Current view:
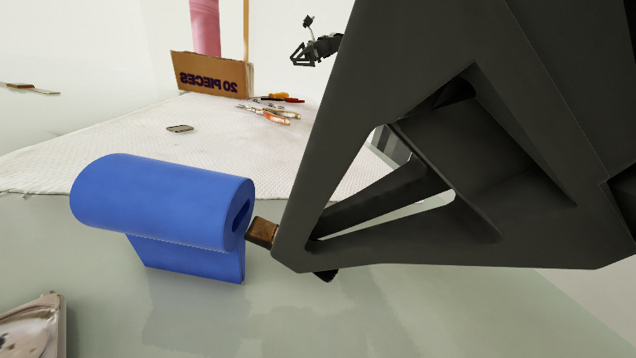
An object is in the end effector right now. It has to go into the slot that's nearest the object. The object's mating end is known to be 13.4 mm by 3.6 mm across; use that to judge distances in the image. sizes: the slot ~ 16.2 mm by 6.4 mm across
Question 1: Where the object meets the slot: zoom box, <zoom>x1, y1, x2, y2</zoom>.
<zoom>190, 170, 290, 270</zoom>
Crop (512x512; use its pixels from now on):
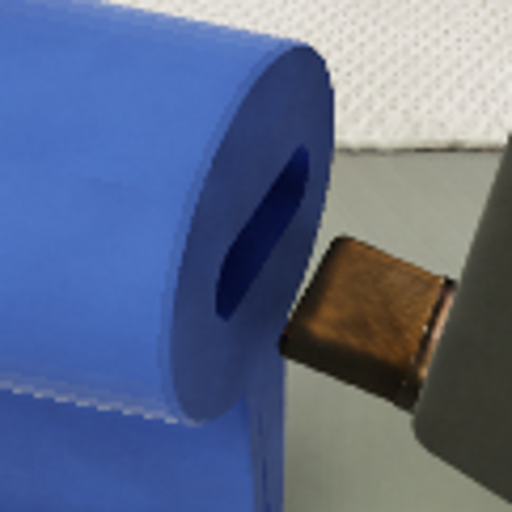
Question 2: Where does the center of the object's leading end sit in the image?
(306, 287)
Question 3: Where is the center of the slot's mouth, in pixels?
(266, 227)
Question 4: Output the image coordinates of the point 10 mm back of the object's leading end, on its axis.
(424, 339)
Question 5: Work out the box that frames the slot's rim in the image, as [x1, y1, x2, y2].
[215, 143, 309, 320]
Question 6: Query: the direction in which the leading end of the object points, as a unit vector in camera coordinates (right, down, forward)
[-0.87, -0.45, -0.18]
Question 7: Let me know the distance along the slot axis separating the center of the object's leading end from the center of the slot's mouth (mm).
3.3 mm
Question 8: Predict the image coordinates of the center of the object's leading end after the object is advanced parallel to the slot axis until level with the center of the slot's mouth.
(264, 279)
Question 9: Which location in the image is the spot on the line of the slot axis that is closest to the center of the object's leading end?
(309, 235)
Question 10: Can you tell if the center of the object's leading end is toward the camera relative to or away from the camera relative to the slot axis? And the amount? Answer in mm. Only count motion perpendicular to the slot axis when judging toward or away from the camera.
Away, 3.0 mm
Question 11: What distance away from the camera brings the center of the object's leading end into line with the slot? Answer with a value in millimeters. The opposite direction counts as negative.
-3.0
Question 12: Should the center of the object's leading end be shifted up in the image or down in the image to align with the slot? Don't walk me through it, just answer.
Up
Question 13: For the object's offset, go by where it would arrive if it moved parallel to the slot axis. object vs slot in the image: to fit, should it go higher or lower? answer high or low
high
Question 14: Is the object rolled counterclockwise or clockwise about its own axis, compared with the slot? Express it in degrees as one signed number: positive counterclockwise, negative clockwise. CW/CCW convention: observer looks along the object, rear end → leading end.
-3
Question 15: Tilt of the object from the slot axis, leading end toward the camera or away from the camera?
Toward
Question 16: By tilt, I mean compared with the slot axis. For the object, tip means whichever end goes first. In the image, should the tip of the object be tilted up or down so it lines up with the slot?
down
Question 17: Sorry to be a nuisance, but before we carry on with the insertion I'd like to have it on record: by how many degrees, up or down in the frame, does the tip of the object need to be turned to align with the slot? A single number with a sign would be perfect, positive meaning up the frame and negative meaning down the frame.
-12°
